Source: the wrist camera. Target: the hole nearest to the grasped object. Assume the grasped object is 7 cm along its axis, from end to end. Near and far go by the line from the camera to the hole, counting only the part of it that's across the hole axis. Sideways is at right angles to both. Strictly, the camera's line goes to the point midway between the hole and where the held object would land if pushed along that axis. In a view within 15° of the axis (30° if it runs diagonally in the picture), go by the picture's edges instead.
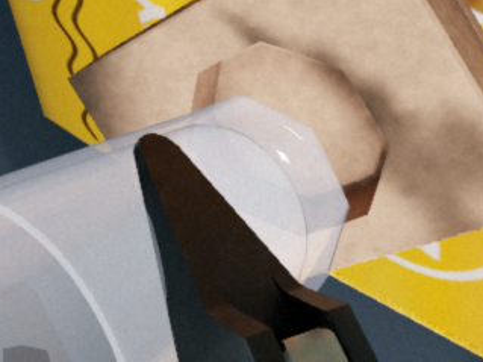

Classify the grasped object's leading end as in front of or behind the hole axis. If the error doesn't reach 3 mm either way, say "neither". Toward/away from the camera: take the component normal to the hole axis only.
behind
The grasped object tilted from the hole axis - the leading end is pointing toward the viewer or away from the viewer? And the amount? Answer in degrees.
away, 2.2 degrees
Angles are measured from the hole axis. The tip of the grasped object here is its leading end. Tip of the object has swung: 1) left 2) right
2
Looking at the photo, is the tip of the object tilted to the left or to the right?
To the right.
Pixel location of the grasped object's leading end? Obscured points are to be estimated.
(261, 189)
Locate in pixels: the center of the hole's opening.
(280, 142)
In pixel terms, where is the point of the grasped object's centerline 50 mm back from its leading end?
(100, 303)
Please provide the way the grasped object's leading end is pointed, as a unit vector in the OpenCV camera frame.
[0.57, -0.15, 0.80]
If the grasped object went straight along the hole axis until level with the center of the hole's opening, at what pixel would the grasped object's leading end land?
(270, 175)
